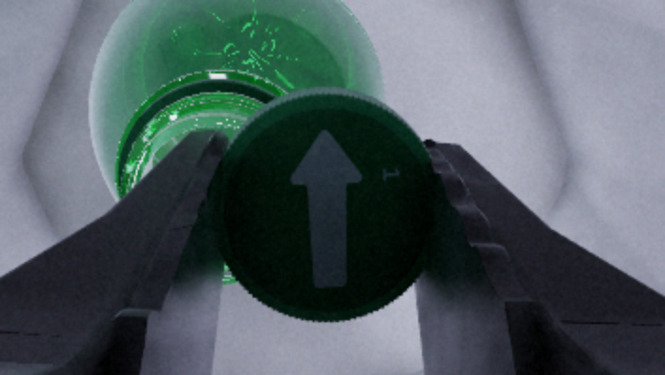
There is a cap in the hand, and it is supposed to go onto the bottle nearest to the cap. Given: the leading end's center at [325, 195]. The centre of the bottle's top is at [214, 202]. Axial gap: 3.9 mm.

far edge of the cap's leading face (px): [317, 301]
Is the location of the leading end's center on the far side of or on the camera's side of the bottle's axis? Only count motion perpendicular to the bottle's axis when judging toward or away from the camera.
camera's side
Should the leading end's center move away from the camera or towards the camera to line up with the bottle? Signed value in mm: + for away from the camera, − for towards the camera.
3.1
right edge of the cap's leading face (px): [433, 202]
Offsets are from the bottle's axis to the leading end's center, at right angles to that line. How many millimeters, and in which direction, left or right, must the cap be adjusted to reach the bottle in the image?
15.2 mm, left
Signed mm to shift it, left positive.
15.2 mm
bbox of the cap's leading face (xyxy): [216, 86, 433, 301]
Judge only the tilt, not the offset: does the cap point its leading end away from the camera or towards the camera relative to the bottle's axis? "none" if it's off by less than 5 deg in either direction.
away
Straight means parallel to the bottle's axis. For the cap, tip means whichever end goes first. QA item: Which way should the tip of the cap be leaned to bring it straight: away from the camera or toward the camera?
The tip should be leaned 6° toward the camera.
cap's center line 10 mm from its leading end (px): [327, 207]
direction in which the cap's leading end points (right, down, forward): [-0.03, -0.11, 0.99]
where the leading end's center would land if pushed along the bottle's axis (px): [324, 188]
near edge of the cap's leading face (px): [333, 86]
